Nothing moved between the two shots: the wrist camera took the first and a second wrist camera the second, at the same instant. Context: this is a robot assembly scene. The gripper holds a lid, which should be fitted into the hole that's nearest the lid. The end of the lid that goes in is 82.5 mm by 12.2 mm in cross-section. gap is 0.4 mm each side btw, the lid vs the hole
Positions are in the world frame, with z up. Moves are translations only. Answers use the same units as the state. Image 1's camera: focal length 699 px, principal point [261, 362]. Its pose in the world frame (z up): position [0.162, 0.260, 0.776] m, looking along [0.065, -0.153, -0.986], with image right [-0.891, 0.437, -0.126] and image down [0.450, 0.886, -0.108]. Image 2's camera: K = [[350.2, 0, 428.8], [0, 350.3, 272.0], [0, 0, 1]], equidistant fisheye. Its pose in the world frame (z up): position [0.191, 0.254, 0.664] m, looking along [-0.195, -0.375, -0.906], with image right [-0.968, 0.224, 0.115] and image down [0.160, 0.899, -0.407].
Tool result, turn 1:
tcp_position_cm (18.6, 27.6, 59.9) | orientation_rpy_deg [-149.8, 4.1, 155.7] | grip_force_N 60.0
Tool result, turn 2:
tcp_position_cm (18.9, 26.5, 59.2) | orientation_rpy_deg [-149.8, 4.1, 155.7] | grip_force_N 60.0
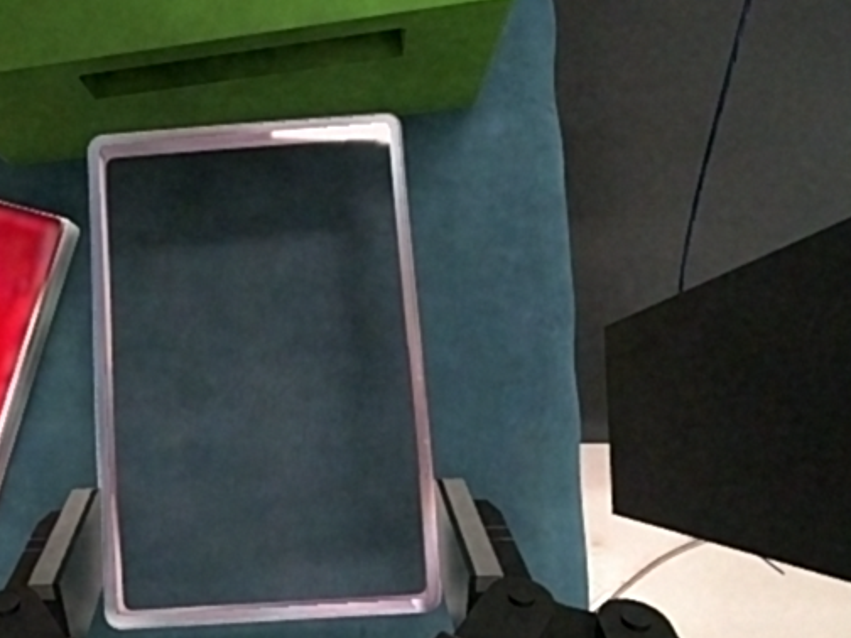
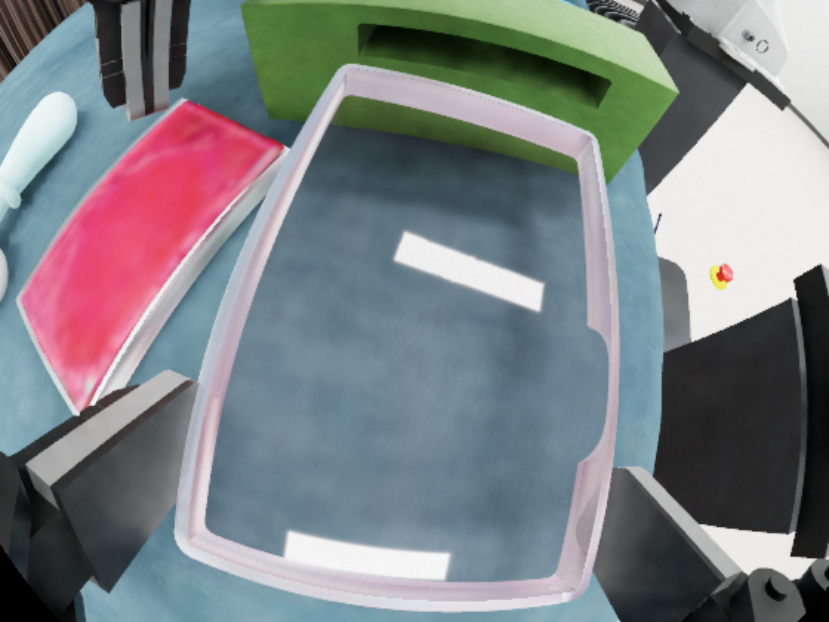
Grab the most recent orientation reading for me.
[-149.8, 4.1, 155.7]
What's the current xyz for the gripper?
(18.9, 26.5, 59.2)
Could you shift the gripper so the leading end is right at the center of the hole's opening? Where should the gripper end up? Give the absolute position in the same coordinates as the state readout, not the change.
(18.2, 25.3, 60.2)
